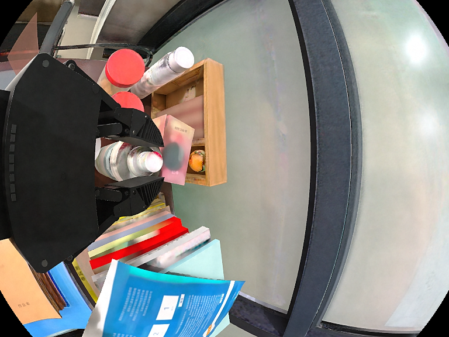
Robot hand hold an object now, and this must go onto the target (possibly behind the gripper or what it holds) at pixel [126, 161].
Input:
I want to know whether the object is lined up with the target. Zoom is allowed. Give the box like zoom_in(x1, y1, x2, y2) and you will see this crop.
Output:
zoom_in(70, 130, 170, 230)
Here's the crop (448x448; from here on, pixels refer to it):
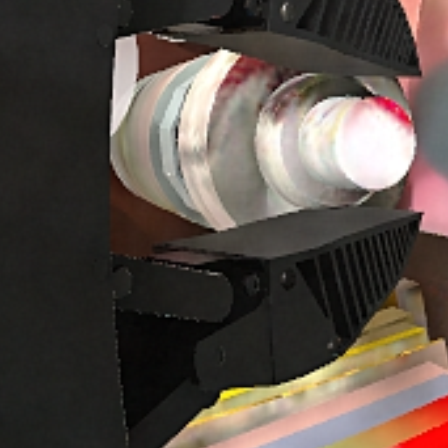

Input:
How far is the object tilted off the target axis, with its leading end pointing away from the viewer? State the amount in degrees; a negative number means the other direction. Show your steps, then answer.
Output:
If it were straight, the object would be seen about 20° from end-on
It's seen about 22° from end-on
Its rear end leans 22 - 20 = 2° away from the viewer, so its leading end points toward the viewer
Answer: -2

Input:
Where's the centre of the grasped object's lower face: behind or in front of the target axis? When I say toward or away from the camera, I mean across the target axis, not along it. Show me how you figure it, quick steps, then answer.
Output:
Leading end at [283, 140], target at [250, 141]
Gap along the axis ≈ 41.4 mm
Pushed straight on, it lands at [240, 139]
Its miss has a component of 10.3 px toward the viewer
Scale that way ≈ 2.86 px/mm
Offset = 10.3 / 2.86 = 3.6 mm
Answer: In front
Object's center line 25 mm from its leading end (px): [319, 141]
